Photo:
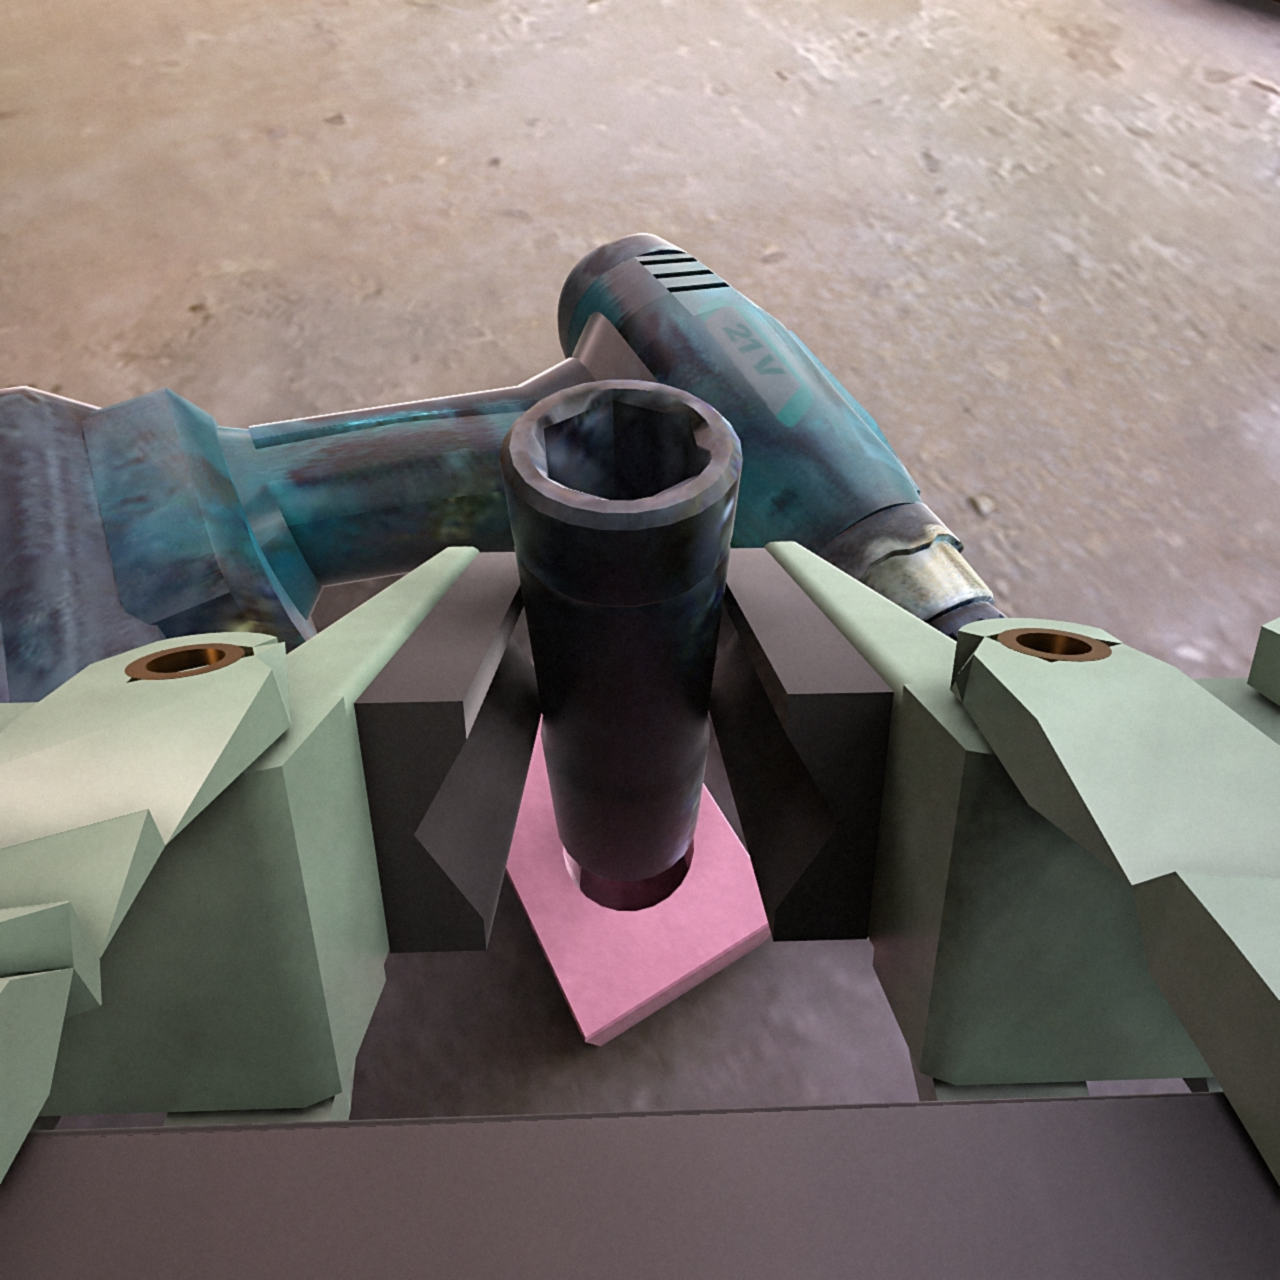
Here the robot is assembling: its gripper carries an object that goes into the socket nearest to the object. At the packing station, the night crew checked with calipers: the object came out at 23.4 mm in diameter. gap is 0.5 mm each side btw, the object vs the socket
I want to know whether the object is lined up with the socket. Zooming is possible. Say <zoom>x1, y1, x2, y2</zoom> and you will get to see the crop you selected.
<zoom>360, 380, 930, 950</zoom>
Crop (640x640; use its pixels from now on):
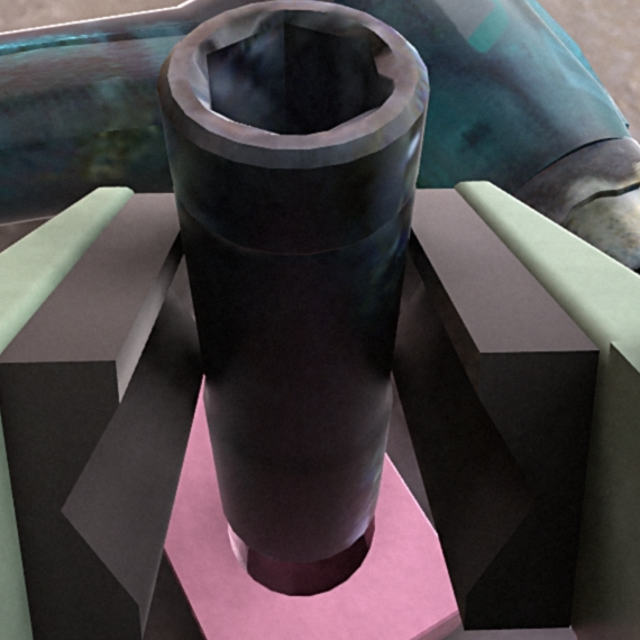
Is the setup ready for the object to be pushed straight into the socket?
Not yet. Swing the object's upper end 10° down in the image, pivoting on its leading end. Then guide it straight in.
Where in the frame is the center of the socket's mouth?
(301, 519)
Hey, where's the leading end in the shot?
(299, 490)
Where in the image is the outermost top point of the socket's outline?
(301, 448)
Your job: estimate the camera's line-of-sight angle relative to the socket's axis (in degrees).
15°
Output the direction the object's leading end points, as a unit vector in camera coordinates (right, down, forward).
[-0.01, 0.64, 0.77]
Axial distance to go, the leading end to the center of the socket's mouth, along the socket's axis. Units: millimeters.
Hard to tell when looking along the axis: roughly 3 to 19 mm. A side view would settle it.
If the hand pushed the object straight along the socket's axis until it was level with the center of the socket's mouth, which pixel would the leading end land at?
(303, 518)
